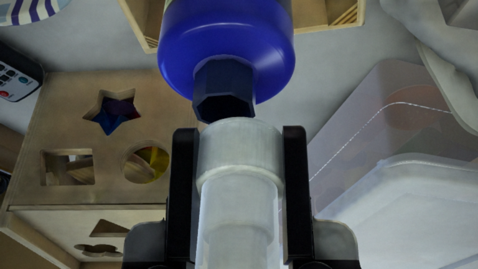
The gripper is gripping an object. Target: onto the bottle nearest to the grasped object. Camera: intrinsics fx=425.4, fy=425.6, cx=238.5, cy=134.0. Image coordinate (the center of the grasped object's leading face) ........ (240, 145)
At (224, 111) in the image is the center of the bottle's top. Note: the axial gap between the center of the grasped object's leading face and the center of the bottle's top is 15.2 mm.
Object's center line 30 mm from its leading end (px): (238, 232)
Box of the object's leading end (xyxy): [197, 116, 284, 169]
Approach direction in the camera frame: [0.02, -0.84, 0.53]
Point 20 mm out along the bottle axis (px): (222, 162)
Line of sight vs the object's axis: 53 deg
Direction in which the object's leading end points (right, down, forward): [0.02, -0.78, 0.62]
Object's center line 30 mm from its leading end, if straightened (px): (239, 236)
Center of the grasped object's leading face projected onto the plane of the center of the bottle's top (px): (241, 106)
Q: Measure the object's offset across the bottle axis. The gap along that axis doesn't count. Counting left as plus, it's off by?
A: -6 mm
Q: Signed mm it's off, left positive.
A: -6 mm
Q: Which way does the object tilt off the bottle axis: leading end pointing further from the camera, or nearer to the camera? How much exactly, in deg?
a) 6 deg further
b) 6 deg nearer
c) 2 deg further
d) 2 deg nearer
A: a
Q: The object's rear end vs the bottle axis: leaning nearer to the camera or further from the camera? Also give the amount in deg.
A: Nearer, 6 deg
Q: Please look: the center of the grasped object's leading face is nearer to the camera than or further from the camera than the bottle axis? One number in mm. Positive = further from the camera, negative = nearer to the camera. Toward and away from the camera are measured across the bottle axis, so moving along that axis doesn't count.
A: -3
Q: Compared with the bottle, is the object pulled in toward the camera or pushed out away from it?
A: Pulled in
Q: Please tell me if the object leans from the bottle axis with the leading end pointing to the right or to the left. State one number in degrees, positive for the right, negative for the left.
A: 1
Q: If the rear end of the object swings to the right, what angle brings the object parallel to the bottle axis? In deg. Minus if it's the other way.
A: 1
